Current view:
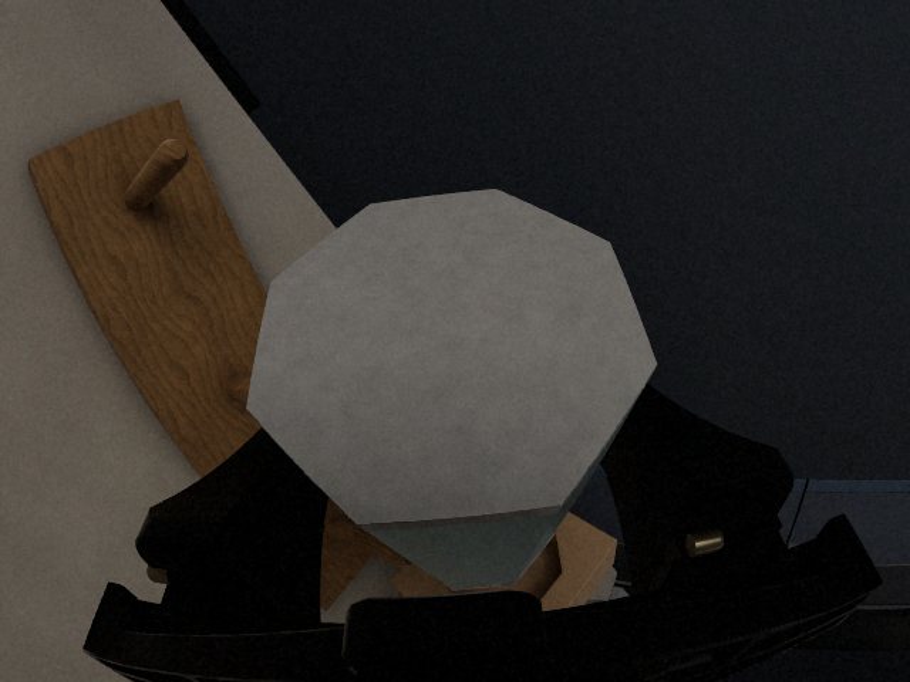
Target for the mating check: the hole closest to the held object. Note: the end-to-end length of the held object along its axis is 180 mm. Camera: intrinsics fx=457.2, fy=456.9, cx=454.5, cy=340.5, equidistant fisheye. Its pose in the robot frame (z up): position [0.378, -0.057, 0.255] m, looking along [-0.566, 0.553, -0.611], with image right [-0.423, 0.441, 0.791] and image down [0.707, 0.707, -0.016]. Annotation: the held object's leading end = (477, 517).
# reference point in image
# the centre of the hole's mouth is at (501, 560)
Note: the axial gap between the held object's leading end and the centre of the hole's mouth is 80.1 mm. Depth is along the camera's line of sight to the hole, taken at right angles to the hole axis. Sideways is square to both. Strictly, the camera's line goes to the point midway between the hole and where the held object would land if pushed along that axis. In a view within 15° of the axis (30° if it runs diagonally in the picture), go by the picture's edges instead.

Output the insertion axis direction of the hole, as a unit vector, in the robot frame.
[0.00, 0.98, -0.22]

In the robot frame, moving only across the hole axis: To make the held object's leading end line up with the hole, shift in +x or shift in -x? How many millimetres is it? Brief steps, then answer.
Move right ≈ -0.3 mm, along [-0.78, 0.14, 0.61]
Move away from the camera ≈ 0.5 mm, along [-0.62, -0.17, -0.76]
x: -0.3 × -0.78 + 0.5 × -0.62 = -0.1 mm
Final answer: -x, 0.1 mm

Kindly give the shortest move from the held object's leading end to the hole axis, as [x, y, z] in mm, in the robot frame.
[-0.1, -0.1, -0.6]

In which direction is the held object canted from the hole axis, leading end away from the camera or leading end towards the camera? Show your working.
If it were straight, the held object would be seen about 26° from end-on
It's seen about 12° from end-on
Its back end leans 26 - 12 = 14° towards the camera, so its leading end points away from the camera
Final answer: Away

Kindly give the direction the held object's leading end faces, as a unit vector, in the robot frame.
[-0.10, 0.89, -0.45]

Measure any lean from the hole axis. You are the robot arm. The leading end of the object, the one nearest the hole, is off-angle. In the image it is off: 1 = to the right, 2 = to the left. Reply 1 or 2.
2

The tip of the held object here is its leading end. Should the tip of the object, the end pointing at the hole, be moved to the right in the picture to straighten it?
Yes
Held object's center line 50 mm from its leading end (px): (473, 494)
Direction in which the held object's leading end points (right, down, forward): [0.08, 0.56, 0.82]
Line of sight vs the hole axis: 20°
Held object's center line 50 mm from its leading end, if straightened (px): (453, 476)
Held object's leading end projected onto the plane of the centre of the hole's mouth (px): (502, 560)
